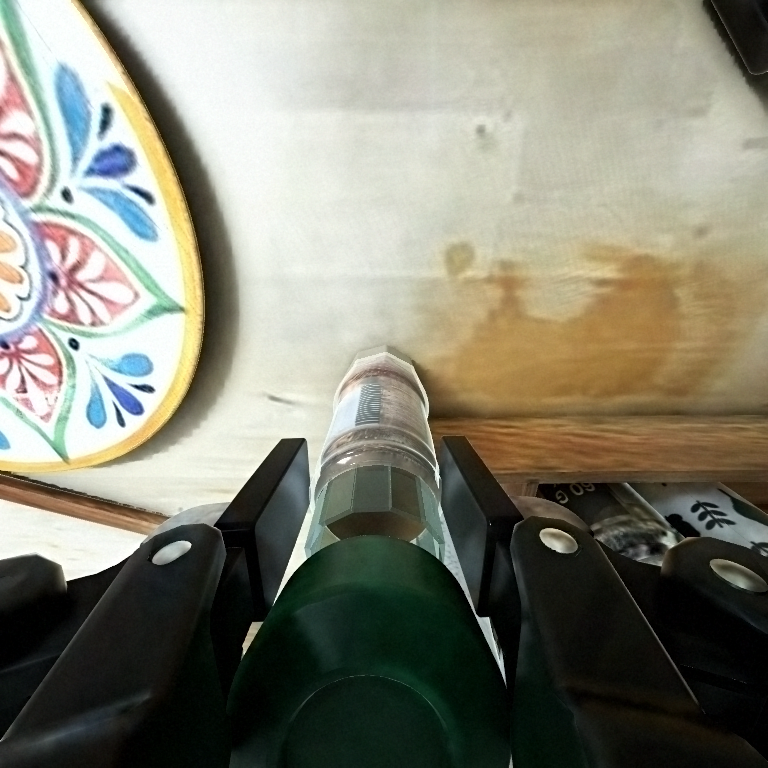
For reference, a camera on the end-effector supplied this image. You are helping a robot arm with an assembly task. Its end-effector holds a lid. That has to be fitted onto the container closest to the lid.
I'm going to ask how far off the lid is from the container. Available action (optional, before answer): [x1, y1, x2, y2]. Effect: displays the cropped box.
[240, 398, 610, 768]
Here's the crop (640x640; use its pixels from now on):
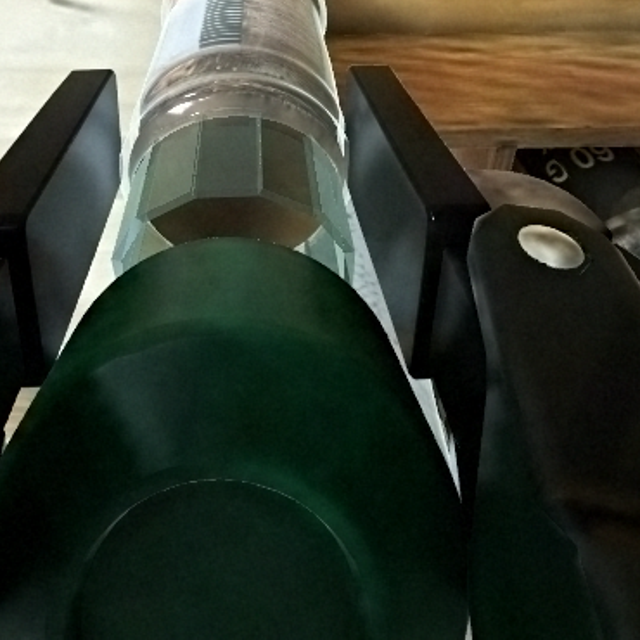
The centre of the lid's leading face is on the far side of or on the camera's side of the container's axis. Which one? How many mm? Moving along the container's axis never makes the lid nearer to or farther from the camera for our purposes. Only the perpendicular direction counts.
0.0 mm
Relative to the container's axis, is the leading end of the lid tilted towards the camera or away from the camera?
Away
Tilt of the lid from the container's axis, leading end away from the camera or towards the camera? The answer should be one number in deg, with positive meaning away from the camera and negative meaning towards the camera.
26
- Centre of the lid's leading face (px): [229, 414]
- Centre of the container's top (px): [234, 277]
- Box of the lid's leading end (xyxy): [52, 235, 406, 596]
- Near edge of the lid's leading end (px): [235, 235]
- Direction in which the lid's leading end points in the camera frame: [0.00, 0.02, 1.00]
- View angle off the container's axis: 55°
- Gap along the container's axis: 16.1 mm
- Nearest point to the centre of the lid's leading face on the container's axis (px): [230, 414]
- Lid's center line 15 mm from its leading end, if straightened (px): [223, 626]
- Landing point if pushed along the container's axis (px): [233, 277]
